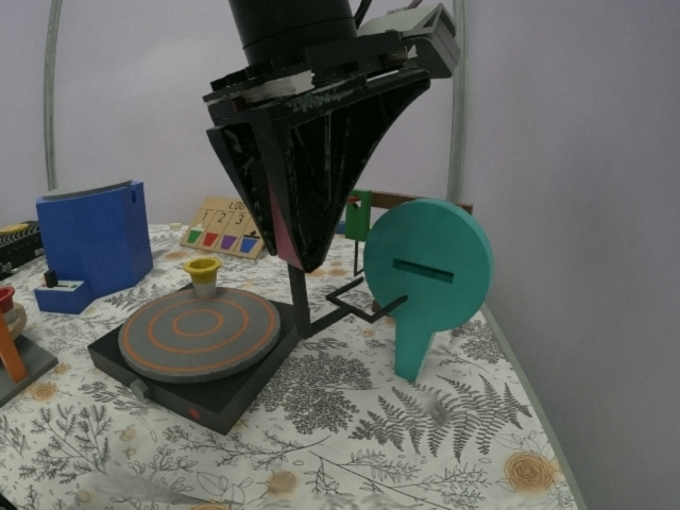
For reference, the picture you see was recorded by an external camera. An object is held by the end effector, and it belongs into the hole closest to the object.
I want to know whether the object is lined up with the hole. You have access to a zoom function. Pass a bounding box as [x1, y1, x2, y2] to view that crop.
[280, 160, 530, 410]
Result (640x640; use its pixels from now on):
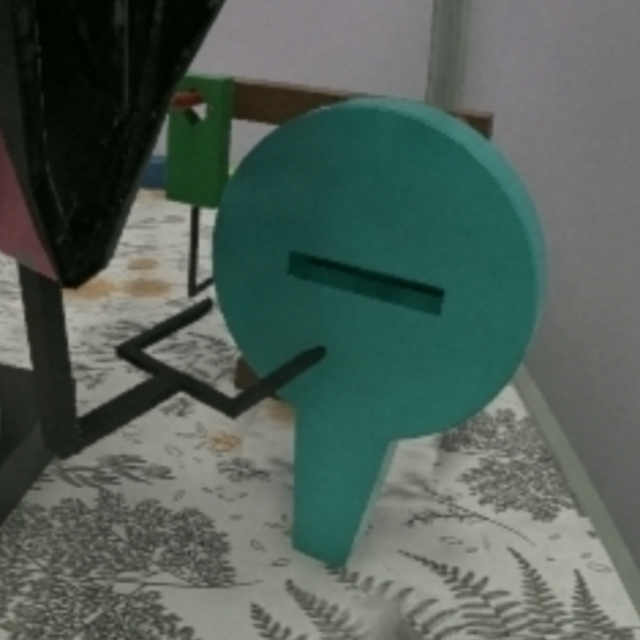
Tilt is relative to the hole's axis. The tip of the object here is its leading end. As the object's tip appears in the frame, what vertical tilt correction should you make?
Tip tilted down
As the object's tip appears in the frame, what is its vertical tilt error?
Tip tilted up
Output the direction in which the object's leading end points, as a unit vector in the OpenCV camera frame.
[0.73, -0.33, 0.61]
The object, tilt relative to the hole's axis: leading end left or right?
Right
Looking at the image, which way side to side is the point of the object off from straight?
Right
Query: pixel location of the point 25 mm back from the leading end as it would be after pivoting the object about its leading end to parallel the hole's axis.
[223, 357]
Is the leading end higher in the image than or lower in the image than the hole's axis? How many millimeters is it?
Lower, 11.1 mm
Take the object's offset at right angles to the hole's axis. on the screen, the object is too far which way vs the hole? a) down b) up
a
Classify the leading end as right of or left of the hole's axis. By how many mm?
Left, 22.0 mm
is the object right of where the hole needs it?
no
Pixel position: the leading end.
[264, 325]
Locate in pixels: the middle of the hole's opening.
[363, 282]
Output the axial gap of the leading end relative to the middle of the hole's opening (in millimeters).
22.2 mm
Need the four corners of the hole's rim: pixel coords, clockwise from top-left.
[289, 249], [445, 289], [440, 316], [286, 275]
